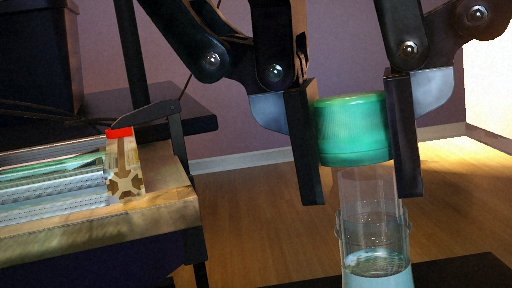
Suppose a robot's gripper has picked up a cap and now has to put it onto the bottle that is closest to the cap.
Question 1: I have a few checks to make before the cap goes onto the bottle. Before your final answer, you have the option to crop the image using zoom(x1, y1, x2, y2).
zoom(270, 60, 430, 220)
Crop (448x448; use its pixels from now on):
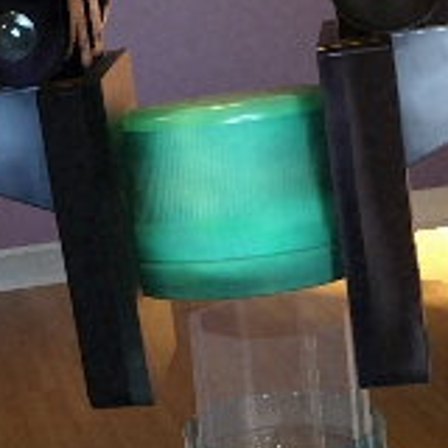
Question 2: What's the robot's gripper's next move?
Tilt the cap's upper end 5.9° to the near side, pivoting on its bottom. Move the cap 2.4 mm right and 2.8 mm to the far side. Then push it straight on.
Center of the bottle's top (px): [273, 316]
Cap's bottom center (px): [248, 278]
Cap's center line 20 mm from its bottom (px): [227, 103]
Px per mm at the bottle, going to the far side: 2.5
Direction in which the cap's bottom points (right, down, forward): [0.14, 0.98, 0.12]
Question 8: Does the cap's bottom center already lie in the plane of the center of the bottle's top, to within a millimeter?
No
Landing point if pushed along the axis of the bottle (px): [252, 324]
